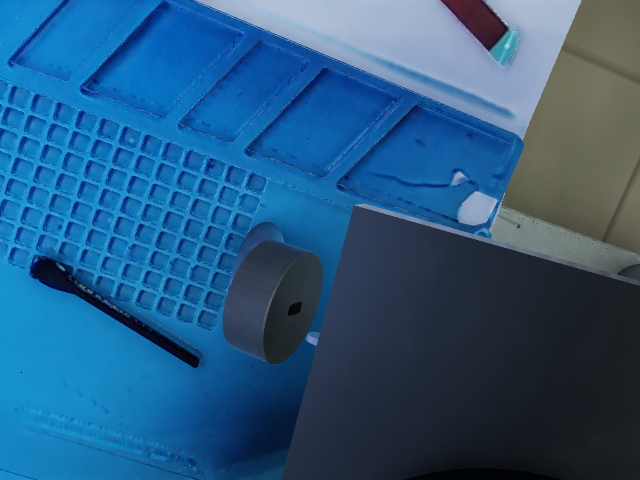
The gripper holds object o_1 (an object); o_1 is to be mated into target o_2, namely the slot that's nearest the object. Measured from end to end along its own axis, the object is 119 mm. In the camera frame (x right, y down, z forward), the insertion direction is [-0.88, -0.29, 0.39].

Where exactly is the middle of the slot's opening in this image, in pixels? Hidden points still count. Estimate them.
(295, 308)

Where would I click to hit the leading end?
(308, 335)

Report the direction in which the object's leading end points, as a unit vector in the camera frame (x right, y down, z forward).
[-0.89, -0.28, 0.37]

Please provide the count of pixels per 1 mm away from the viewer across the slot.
1.2

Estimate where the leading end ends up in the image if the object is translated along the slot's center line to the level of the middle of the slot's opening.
(278, 323)

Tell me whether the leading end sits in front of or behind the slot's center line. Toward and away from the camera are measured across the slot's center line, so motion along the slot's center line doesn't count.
In front

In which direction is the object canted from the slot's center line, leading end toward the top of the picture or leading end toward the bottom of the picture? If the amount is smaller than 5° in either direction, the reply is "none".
none
